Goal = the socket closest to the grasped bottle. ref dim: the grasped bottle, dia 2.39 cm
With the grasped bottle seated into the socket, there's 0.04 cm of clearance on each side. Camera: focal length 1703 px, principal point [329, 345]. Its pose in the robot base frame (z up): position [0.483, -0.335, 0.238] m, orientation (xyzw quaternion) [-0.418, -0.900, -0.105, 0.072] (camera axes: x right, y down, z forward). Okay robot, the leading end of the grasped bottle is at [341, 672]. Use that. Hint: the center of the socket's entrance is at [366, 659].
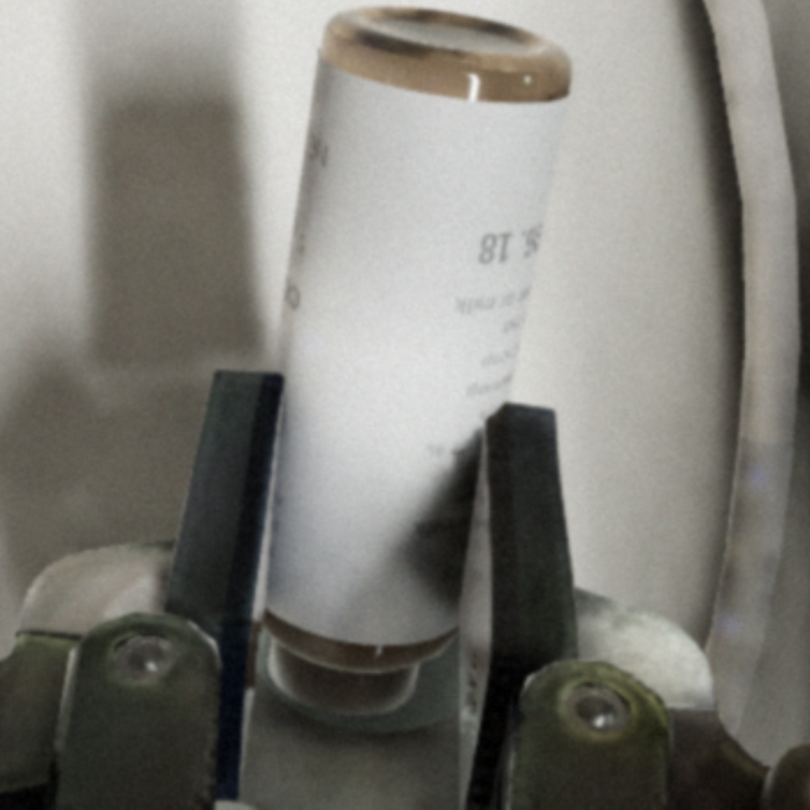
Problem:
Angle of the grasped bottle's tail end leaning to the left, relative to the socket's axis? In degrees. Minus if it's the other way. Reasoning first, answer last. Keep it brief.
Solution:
Leading end at [341, 672]
50 mm back along its center line: [417, 233]
If it were straight, that would be at [394, 246]
The difference has a component of 20.1 px to the right
At about 10.43 px/mm, that's 20.1 / 10.43 = 1.9 mm
Its tail end leans asin(1.9 / 50) = 2° that way, so its leading end points to the left
Answer: -2
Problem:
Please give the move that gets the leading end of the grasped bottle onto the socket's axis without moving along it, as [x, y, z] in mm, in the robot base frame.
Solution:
[-3.7, 2.1, -4.2]
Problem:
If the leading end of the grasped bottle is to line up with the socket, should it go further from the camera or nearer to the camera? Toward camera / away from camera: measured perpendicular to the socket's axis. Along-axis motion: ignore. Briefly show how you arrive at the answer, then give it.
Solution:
Leading end at [341, 672], socket at [366, 659]
Gap along the axis ≈ 1.9 mm
Pushed straight in, it lands at [339, 686]
Its miss has a component of 30.3 px nearer to the camera
Scale that way ≈ 5.59 px/mm
Offset = 30.3 / 5.59 = 5.4 mm
Answer: further
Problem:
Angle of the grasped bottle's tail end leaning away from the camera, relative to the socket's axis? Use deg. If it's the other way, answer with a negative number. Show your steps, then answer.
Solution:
If it were straight, the grasped bottle would be seen about 53° from end-on
It's seen about 58° from end-on
Its tail end leans 58 - 53 = 5° further from the camera, so its leading end points nearer to the camera
Answer: 5
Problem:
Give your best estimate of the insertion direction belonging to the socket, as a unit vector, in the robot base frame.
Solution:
[0.73, 0.60, -0.34]
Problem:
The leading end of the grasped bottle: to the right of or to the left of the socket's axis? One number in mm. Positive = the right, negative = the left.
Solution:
-2.5
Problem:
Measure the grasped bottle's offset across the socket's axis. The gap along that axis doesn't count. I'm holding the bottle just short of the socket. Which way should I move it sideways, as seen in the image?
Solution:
Right.
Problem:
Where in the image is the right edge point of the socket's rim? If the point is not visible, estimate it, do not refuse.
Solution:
[477, 674]
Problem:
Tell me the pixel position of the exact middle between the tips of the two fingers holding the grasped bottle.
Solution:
[374, 464]
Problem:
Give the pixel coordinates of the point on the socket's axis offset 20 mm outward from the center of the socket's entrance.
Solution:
[386, 506]
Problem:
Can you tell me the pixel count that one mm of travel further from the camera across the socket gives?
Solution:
5.5
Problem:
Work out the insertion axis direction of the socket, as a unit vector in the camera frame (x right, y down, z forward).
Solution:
[-0.10, 0.89, 0.44]
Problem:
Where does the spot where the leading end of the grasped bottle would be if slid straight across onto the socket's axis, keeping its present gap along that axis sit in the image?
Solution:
[368, 646]
